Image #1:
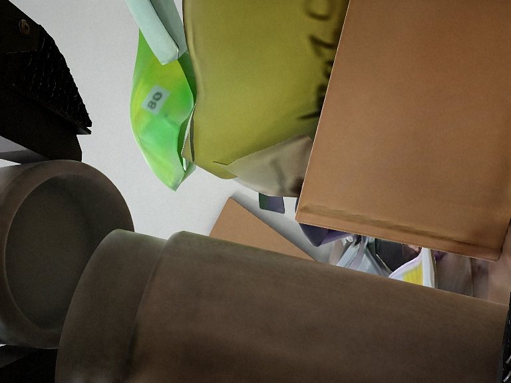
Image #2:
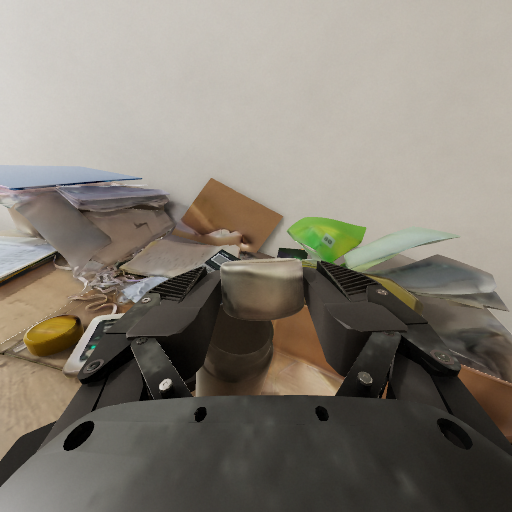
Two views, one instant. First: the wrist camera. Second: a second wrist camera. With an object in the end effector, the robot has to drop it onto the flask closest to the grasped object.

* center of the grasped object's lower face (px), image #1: (77, 251)
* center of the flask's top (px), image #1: (97, 314)
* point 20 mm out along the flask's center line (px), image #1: (35, 300)
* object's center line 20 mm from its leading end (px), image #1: (34, 251)
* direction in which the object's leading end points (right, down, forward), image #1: [0.90, -0.06, -0.43]
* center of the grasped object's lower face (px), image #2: (263, 305)
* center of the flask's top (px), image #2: (239, 325)
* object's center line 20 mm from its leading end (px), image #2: (262, 280)
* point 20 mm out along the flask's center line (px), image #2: (242, 305)
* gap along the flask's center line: 15 mm
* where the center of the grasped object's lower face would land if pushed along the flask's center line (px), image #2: (260, 319)
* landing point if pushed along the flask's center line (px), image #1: (119, 261)
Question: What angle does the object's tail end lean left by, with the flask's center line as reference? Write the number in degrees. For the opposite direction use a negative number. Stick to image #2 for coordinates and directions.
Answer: 14
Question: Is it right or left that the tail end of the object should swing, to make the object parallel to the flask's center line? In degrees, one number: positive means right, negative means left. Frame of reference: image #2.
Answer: 14
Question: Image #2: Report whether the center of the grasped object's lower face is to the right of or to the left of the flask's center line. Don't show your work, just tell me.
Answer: right
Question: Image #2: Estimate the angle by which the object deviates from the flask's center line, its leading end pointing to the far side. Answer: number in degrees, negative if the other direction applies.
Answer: -24
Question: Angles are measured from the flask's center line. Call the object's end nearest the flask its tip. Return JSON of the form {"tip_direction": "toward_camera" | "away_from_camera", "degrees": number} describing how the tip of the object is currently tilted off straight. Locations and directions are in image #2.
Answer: {"tip_direction": "toward_camera", "degrees": 24}
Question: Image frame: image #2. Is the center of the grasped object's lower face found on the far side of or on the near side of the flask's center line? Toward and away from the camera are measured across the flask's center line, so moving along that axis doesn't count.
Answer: far side
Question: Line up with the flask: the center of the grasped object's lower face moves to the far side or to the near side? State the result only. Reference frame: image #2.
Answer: near side
